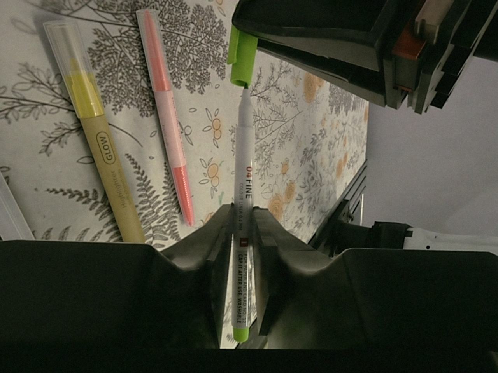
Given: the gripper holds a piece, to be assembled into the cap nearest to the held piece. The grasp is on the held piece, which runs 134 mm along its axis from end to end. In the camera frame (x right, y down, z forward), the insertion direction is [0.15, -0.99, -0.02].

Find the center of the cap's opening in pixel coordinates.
(240, 83)

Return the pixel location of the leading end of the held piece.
(246, 82)

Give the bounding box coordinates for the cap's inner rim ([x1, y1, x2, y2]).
[232, 79, 248, 85]

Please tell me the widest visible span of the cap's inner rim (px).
16 px

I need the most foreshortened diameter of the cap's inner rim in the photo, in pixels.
5 px

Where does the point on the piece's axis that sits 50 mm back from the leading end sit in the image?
(244, 179)

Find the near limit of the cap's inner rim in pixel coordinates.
(240, 80)

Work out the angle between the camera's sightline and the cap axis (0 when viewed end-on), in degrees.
71°

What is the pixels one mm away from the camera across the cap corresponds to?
0.6

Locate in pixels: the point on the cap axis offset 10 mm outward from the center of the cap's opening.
(237, 101)

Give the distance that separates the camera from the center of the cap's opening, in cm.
16.0 cm

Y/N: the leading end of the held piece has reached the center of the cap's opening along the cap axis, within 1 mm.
yes

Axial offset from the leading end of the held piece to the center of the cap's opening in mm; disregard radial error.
1 mm

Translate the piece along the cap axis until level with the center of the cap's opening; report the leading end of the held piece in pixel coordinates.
(246, 81)

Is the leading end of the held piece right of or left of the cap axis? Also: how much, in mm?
right, 3 mm

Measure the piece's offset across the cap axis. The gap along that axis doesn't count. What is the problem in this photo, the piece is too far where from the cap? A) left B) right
B

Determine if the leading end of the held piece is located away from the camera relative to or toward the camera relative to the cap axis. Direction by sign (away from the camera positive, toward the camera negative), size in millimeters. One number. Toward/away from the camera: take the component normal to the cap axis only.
-3

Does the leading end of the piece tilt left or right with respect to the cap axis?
left
